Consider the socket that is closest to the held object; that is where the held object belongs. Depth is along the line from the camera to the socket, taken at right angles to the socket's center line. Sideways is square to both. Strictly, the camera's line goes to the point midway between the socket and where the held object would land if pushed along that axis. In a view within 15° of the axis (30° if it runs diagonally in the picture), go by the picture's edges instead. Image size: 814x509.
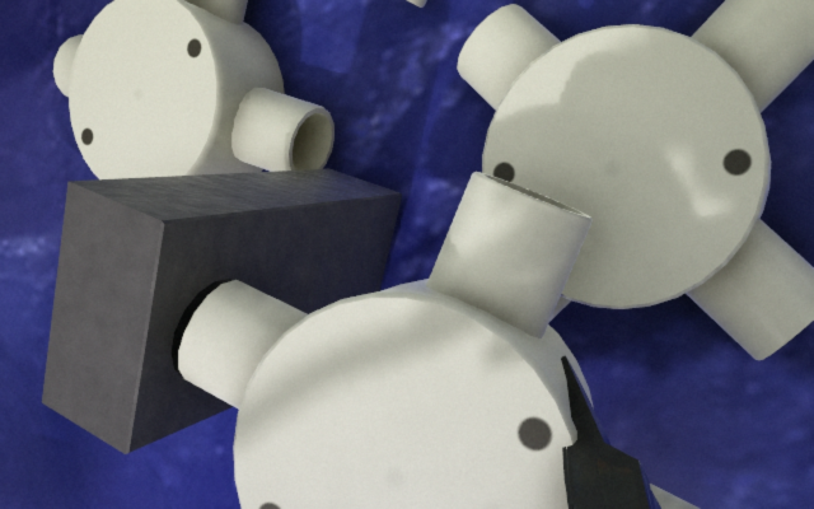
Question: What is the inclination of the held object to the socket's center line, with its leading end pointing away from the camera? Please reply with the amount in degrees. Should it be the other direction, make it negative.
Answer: -10
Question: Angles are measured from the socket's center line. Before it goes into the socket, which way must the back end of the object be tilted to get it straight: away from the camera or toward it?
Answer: The back end must be tilted 10° toward the camera.
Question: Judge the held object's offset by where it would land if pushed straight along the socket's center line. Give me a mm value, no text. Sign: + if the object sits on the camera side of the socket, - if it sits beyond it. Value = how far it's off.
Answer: 6.9
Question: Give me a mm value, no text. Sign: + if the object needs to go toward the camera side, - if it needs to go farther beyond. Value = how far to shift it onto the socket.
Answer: -6.9
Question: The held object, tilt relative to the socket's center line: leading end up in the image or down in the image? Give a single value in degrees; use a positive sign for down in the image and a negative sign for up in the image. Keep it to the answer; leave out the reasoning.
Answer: -1
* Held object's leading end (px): (213, 329)
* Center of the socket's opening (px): (212, 330)
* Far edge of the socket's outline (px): (239, 343)
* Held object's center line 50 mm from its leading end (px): (409, 431)
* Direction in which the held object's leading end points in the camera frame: [-0.88, -0.40, 0.26]
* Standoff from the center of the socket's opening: 4.8 mm
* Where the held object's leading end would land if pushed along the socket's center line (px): (197, 321)
